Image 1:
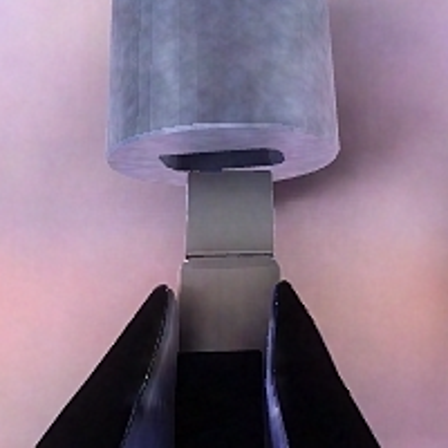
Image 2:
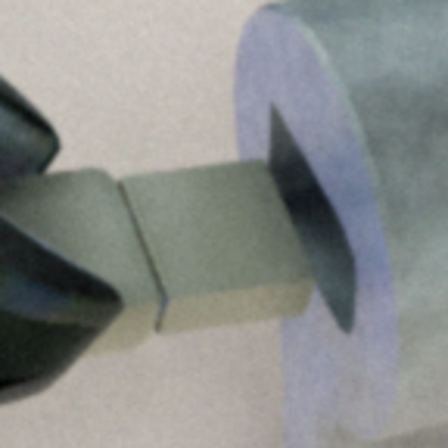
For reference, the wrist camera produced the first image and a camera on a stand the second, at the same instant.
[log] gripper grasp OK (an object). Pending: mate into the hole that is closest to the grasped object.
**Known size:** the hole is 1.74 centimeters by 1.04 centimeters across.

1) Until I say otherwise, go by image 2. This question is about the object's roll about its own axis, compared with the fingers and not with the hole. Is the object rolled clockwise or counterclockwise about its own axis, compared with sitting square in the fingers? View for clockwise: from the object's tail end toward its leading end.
Clockwise

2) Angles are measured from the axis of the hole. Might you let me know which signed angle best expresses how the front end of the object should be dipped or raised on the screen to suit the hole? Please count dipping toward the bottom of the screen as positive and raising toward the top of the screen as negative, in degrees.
-6°

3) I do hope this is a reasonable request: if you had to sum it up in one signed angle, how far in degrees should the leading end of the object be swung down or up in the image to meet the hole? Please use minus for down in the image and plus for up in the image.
+6°

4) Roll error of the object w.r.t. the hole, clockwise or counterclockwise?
Clockwise

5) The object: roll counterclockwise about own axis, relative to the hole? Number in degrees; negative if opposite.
-8

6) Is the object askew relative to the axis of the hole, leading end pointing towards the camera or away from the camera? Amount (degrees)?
6° away

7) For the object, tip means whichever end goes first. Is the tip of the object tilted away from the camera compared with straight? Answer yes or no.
yes

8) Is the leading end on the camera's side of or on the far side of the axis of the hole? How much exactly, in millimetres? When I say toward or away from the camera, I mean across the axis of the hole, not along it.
0.8 mm to the camera's side
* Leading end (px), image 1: (229, 175)
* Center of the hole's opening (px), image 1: (224, 160)
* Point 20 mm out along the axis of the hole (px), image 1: (227, 307)
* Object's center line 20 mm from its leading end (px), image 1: (230, 322)
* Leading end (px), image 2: (286, 235)
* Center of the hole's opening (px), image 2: (310, 222)
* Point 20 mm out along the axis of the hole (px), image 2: (58, 286)
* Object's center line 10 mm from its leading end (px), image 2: (161, 252)
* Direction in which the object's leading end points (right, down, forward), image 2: [0.94, -0.10, 0.33]
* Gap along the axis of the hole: 2.3 mm
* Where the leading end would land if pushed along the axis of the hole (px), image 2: (315, 227)
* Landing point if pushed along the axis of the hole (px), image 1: (229, 159)
